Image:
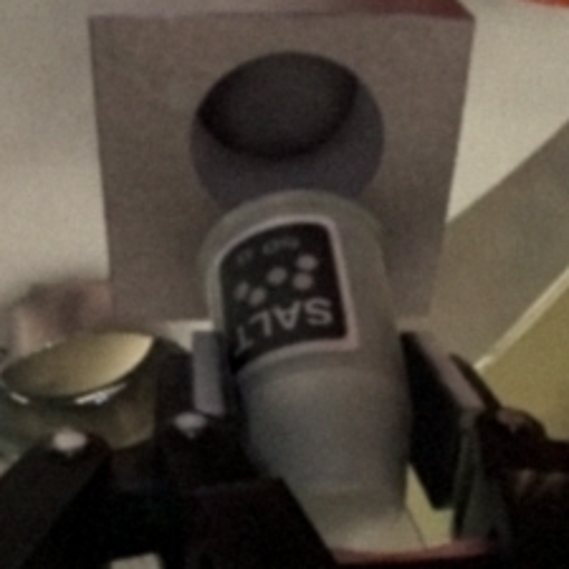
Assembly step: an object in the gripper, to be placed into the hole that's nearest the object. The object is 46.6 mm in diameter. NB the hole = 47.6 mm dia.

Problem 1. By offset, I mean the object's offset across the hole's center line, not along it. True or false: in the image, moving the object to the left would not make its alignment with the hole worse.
False

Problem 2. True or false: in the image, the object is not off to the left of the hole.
False

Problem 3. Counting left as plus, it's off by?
4.2 mm

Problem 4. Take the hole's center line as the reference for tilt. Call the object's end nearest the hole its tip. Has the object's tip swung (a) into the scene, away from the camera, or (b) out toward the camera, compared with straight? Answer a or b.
b

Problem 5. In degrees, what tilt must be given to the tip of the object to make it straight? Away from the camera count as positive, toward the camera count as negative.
+8°

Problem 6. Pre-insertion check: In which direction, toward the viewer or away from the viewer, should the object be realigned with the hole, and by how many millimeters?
Toward the viewer, 22.7 mm

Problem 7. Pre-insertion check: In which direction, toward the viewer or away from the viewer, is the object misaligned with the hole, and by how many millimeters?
Away from the viewer, 22.7 mm

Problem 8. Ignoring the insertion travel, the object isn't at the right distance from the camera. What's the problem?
It's too far from the camera.
